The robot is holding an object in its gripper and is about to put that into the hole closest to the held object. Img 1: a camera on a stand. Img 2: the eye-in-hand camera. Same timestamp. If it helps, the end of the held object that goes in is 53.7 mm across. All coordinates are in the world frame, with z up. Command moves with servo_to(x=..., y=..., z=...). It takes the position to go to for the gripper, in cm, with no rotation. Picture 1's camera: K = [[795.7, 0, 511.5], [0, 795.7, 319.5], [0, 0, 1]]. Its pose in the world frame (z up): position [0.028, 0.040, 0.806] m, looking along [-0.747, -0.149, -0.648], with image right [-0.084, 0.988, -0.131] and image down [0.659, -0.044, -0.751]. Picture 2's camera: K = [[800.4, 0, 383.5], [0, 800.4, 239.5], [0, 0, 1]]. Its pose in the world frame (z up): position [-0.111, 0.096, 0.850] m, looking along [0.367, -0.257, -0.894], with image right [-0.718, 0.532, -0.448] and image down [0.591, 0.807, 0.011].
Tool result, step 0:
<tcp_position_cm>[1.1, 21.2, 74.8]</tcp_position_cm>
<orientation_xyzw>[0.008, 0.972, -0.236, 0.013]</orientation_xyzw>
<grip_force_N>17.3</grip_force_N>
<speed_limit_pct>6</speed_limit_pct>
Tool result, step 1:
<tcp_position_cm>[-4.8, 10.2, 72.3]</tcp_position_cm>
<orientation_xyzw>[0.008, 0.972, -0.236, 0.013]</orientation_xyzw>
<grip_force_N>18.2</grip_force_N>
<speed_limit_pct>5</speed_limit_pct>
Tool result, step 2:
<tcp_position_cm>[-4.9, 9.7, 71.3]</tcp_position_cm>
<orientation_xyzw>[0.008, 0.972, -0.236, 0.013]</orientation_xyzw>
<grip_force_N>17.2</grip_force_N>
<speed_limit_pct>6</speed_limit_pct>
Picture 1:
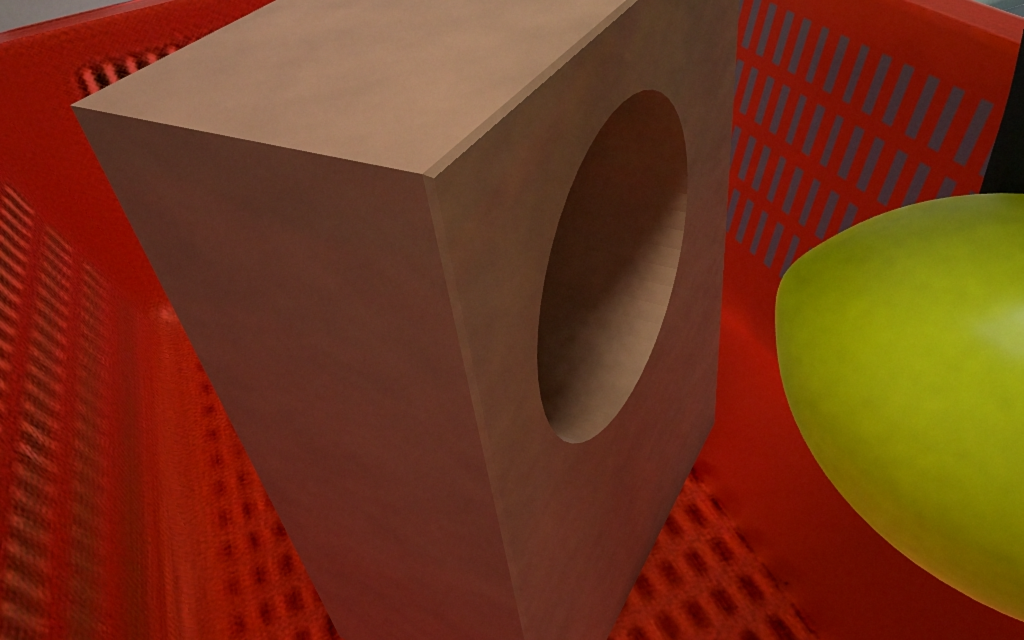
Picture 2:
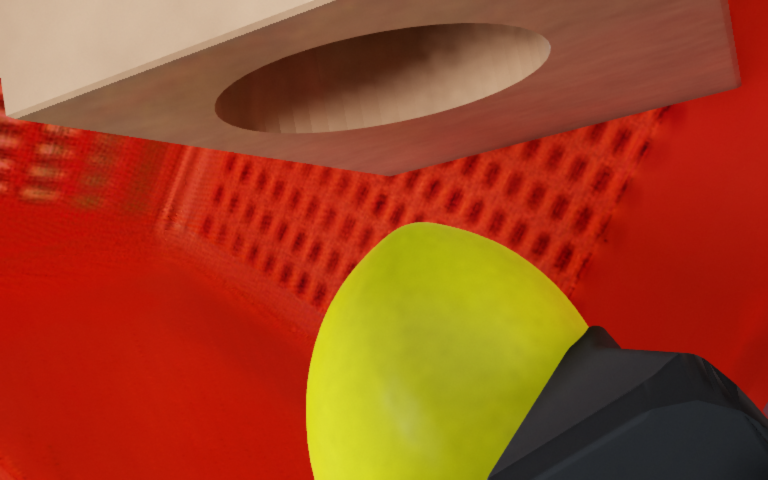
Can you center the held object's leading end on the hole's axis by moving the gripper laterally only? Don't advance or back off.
servo_to(x=-4.7, y=9.6, z=70.9)
